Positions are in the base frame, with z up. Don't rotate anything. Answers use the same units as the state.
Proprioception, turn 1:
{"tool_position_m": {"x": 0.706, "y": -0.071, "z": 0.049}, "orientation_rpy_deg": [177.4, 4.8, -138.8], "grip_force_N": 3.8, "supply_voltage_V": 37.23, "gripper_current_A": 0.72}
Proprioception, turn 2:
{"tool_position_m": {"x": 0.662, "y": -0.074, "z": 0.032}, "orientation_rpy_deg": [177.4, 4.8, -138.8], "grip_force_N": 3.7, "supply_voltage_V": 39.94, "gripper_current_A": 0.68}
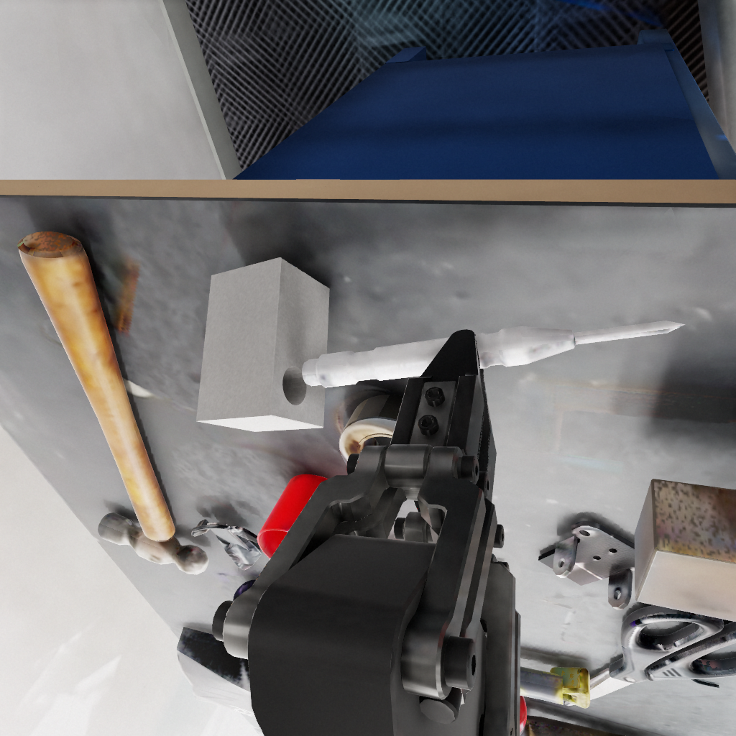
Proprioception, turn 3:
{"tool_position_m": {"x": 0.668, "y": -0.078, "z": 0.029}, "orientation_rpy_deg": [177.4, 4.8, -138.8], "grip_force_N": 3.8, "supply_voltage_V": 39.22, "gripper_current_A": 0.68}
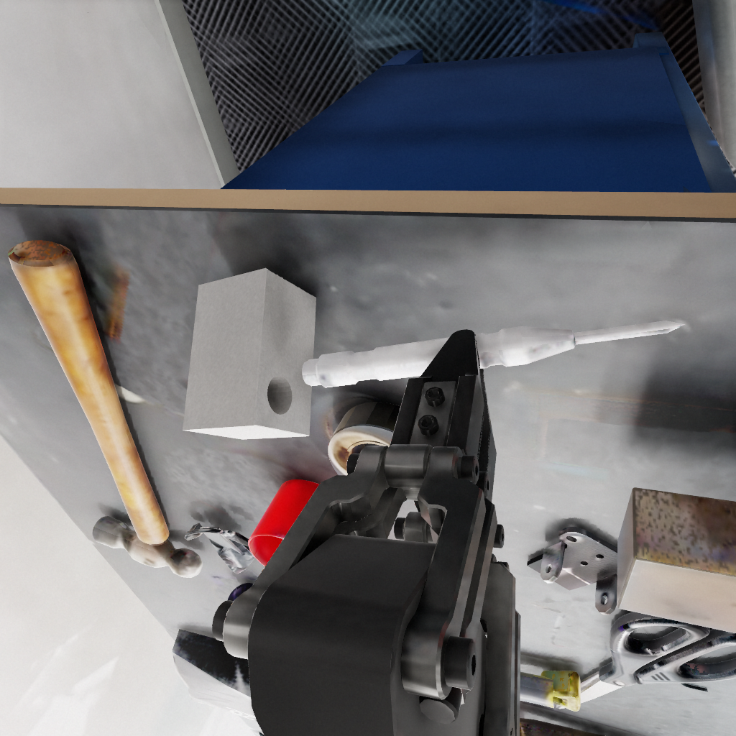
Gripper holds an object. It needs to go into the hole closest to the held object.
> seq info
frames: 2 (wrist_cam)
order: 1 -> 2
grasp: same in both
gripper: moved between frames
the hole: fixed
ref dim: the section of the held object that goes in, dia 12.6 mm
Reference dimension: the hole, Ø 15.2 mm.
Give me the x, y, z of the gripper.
{"x": 0.668, "y": -0.078, "z": 0.029}

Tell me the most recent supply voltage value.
39.22 V
